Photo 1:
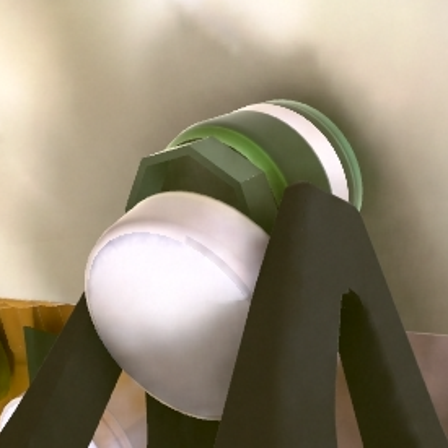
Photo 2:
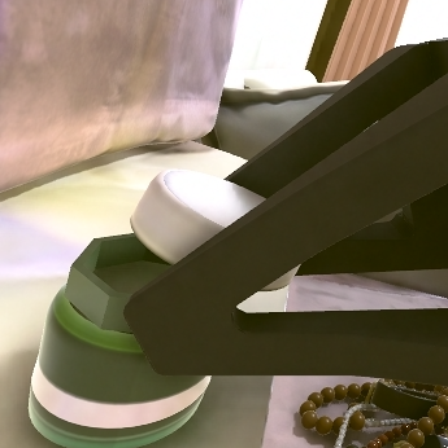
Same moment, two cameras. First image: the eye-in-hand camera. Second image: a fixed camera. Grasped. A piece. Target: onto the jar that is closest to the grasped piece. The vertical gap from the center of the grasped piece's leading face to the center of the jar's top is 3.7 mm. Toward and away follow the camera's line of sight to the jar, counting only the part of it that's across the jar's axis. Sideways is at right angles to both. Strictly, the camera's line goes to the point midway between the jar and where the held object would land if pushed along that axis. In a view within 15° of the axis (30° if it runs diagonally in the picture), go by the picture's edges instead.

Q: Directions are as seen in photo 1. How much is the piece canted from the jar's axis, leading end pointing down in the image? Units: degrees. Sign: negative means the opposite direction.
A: -10
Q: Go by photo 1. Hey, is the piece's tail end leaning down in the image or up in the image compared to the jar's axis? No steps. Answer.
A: down
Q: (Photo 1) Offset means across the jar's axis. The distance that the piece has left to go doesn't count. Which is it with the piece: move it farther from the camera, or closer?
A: Move it farther from the camera, 2 mm.
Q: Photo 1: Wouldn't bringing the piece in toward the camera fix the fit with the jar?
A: No
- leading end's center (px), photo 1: (208, 289)
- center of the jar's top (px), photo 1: (189, 229)
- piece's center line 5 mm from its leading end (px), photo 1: (189, 307)
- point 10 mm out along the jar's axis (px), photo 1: (144, 251)
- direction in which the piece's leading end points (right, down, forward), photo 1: [0.51, -0.34, 0.79]
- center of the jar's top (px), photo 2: (163, 263)
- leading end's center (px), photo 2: (218, 246)
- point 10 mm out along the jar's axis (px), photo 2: (177, 216)
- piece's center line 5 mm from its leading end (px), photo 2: (230, 225)
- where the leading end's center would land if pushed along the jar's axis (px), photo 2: (213, 262)
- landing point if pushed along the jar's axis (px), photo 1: (223, 279)
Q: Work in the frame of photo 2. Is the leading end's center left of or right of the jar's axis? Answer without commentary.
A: right
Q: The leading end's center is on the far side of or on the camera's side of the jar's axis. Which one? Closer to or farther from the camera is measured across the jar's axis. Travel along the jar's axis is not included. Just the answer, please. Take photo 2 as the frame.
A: far side
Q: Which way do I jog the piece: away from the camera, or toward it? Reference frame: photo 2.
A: toward
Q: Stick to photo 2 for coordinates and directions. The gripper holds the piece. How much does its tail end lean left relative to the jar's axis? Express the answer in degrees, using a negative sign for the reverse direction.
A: -10
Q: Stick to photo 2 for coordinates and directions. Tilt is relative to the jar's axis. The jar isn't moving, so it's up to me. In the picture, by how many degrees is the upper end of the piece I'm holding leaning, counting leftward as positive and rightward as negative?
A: -10°
